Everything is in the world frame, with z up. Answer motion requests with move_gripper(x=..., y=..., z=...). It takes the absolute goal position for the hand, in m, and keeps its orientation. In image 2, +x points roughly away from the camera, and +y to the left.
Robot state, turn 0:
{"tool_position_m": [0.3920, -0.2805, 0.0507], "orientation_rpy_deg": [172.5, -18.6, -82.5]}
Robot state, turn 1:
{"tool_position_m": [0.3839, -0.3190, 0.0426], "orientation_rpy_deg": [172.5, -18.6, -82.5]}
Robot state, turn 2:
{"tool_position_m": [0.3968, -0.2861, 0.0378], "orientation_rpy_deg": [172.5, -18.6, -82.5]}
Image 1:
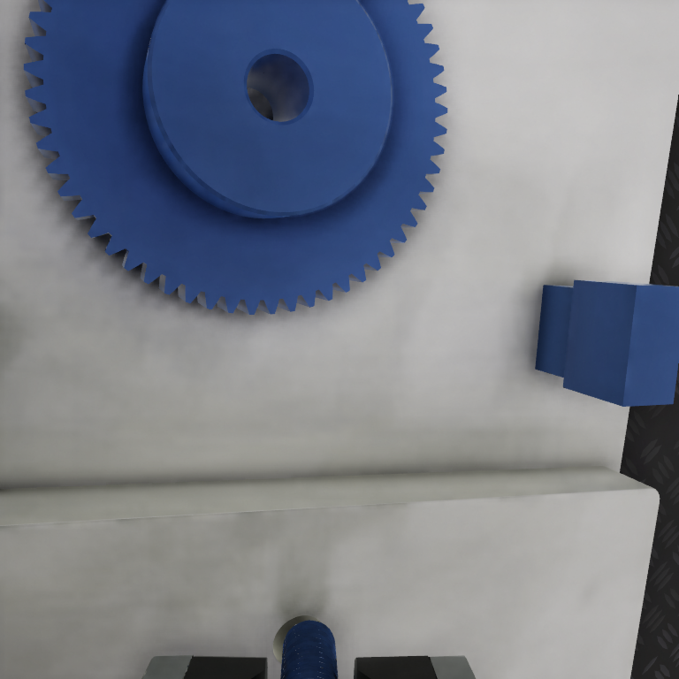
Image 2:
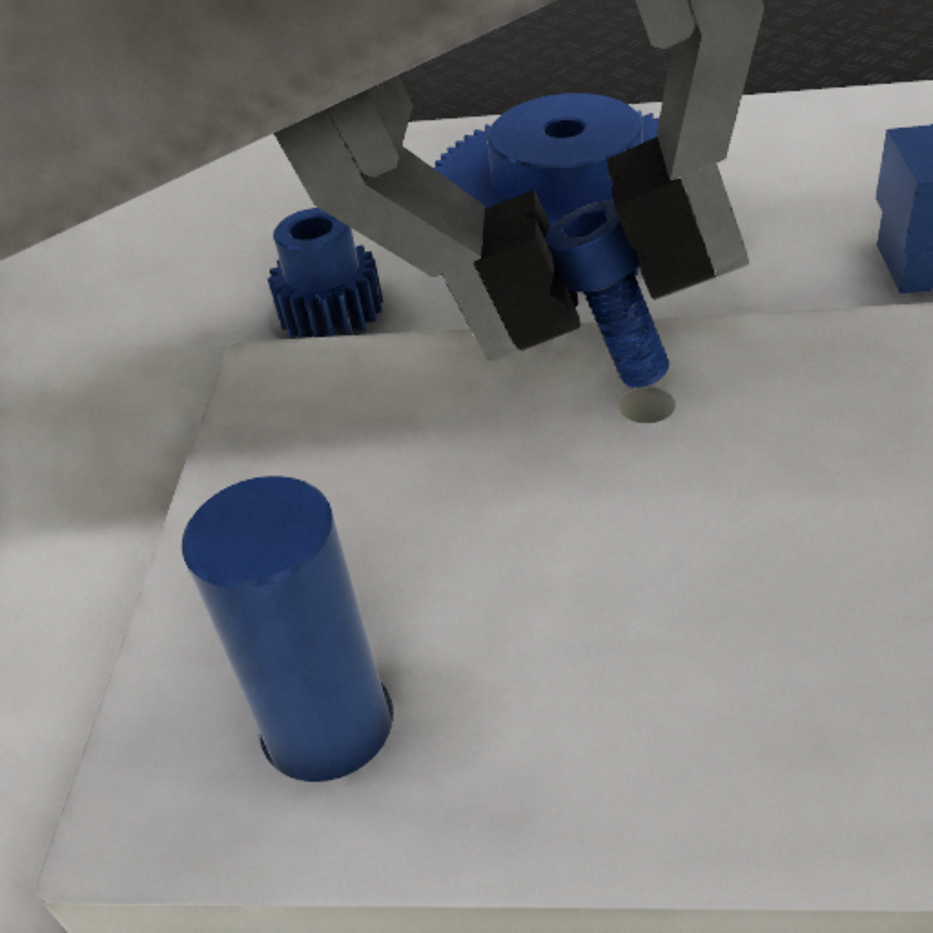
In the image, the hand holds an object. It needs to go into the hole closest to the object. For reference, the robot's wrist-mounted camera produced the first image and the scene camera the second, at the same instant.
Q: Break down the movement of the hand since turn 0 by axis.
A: [0.0048, -0.0056, -0.0129]

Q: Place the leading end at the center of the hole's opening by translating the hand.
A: move_gripper(x=0.3942, y=-0.2864, z=0.0332)
